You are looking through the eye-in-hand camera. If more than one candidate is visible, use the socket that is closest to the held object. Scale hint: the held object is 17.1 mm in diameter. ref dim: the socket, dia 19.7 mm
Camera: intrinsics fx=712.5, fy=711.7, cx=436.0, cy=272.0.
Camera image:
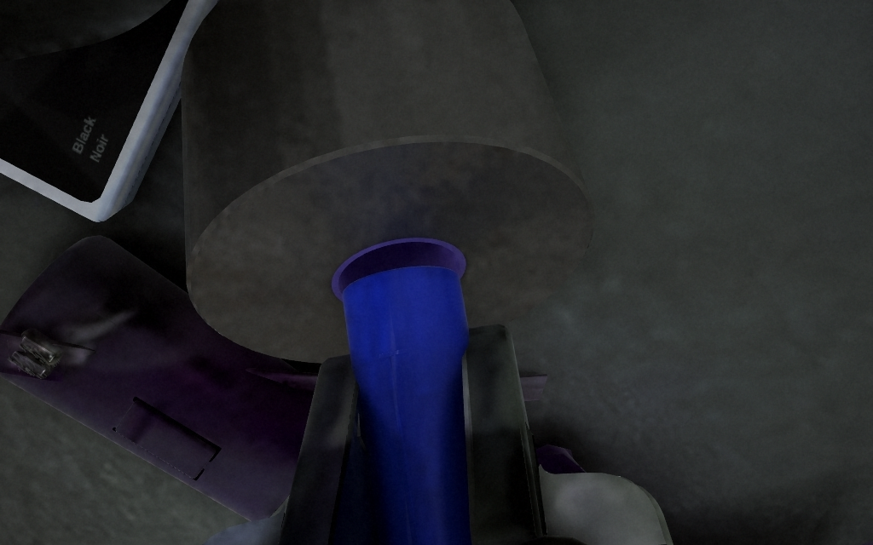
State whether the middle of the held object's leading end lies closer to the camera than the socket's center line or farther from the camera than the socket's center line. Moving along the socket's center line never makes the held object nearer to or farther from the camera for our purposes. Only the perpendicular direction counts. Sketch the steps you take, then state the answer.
Leading end at (400, 285), socket at (399, 276)
Gap along the axis ≈ 6.6 mm
Pushed straight in, it lands at (393, 247)
Its miss has a component of 29.8 px closer to the camera
Scale that way ≈ 3.37 px/mm
Offset = 29.8 / 3.37 = 8.8 mm
Answer: closer
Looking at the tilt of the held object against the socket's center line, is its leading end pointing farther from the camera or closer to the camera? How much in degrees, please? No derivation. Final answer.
13° closer
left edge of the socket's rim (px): (339, 289)
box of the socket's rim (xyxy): [338, 241, 459, 307]
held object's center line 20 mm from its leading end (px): (422, 424)
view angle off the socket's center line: 60°
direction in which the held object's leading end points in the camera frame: [-0.16, -0.94, 0.29]
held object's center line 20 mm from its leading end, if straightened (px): (427, 415)
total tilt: 13°
